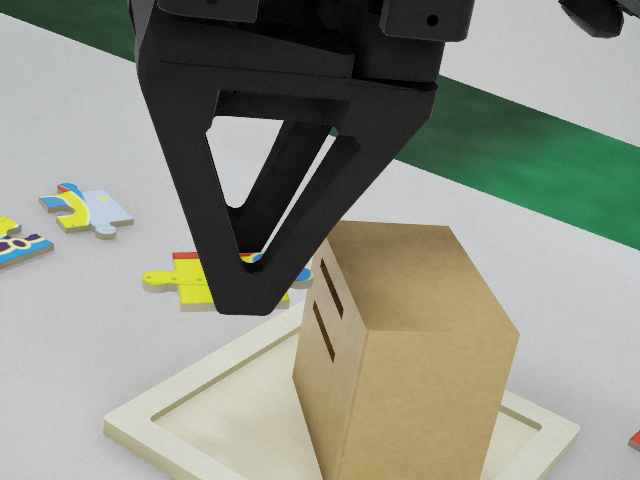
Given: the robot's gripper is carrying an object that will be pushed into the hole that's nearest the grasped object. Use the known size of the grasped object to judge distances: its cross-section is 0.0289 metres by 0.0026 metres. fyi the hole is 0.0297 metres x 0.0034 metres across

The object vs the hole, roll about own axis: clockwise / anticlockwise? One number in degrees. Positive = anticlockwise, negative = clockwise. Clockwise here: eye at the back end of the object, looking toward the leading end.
1
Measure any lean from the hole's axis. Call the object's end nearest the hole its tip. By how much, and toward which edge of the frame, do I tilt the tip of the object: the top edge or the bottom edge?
4° toward the bottom edge
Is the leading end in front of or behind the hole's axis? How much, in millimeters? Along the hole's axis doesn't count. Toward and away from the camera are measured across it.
in front, 1.2 mm
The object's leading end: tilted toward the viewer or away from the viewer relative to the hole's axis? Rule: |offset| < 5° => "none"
none
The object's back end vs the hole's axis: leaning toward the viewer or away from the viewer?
away
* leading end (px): (313, 277)
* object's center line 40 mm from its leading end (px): (169, 281)
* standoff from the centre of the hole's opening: 5.6 mm
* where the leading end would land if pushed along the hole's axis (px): (332, 278)
